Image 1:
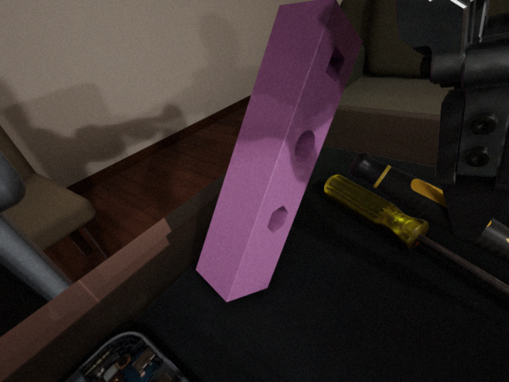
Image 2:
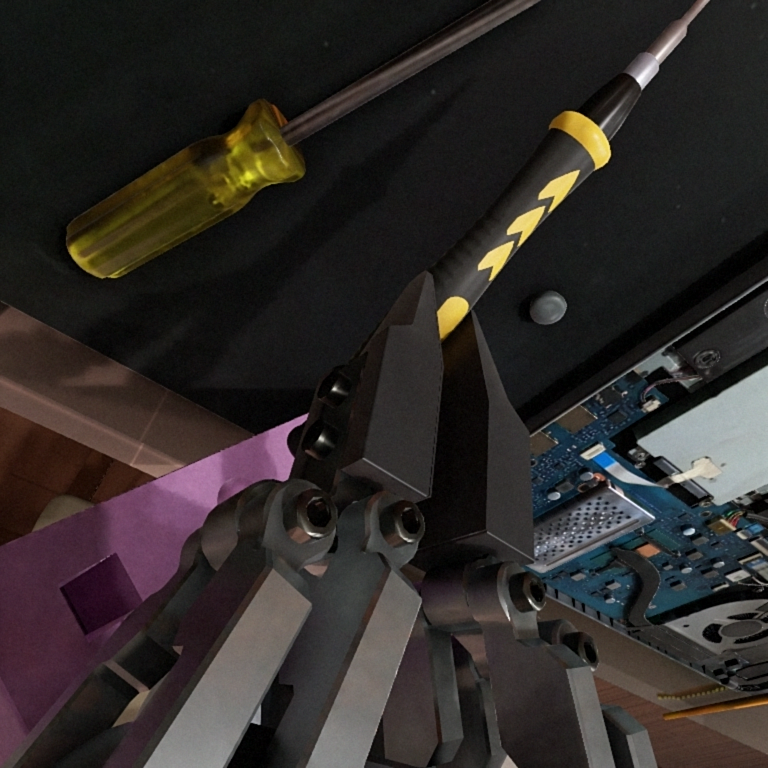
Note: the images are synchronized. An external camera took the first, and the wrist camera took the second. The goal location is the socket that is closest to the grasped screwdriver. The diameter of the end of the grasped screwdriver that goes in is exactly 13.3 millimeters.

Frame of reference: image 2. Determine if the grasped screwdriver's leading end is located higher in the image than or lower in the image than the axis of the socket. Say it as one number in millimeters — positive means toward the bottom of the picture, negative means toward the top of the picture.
-3.9
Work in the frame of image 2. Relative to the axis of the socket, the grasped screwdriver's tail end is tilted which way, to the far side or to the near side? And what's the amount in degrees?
far side, 11°
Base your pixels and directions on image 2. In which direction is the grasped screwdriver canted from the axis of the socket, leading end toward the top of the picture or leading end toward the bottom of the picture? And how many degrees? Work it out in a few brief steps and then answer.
Leading end at (302, 455)
50 mm back along its center line: (432, 307)
If it were straight, that would be at (463, 357)
The difference has a component of 62.1 px toward the top of the picture
At about 4.45 px/mm, that's 62.1 / 4.45 = 14.0 mm
Its tail end leans asin(14.0 / 50) = 16° that way, so its leading end points toward the bottom of the picture
Answer: down, 16°
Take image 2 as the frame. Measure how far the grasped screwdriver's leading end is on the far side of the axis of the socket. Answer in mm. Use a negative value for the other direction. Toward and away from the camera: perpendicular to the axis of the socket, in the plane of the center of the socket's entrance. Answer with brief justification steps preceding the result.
Image 2: leading end at (302, 455), socket at (244, 507)
Image 1: leading end at (354, 161), socket at (305, 146)
Let g be the gap along the axis, d the offset away from image 2's camera, and s the offset downward in image 2
s ≈ -3.9 mm
In image 2 it looks 18.4 mm out along the axis: 0.69 g + 0.72 d + 0.01 s = 18.4
In image 1 it looks -0.4 mm across the axis (down is positive): 1.0 d - 0.04 s = -0.4
Solving: g = 27.3 mm, d = -0.6 mm
Answer: -0.6
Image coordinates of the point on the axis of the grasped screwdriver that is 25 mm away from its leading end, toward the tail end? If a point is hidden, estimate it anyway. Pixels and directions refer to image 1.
(404, 189)
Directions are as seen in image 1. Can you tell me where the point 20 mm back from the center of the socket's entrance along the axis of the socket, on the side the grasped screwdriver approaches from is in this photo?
(337, 157)
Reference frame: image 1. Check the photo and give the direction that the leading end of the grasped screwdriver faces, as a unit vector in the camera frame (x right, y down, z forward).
[-0.77, -0.54, 0.35]
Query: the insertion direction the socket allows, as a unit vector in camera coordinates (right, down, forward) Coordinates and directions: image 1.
[-0.68, -0.37, 0.63]
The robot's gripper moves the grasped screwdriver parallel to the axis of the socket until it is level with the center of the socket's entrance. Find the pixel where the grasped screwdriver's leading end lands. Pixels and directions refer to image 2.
(236, 496)
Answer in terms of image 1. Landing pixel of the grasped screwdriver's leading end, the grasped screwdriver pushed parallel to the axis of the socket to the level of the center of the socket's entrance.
(308, 147)
